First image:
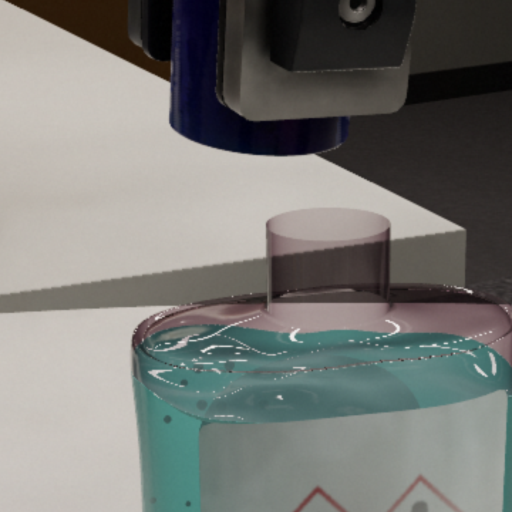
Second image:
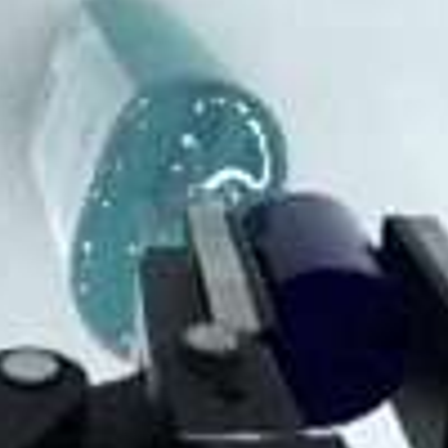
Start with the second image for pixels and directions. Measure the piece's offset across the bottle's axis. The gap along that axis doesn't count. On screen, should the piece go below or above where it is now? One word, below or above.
below
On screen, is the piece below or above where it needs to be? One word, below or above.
above
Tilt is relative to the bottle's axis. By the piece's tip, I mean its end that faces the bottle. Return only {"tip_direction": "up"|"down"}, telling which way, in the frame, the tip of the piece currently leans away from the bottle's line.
{"tip_direction": "up"}
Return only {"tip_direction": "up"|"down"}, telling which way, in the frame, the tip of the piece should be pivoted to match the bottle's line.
{"tip_direction": "down"}
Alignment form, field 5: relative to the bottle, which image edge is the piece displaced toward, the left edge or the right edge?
Right edge
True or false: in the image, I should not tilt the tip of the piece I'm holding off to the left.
False
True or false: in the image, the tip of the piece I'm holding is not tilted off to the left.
True
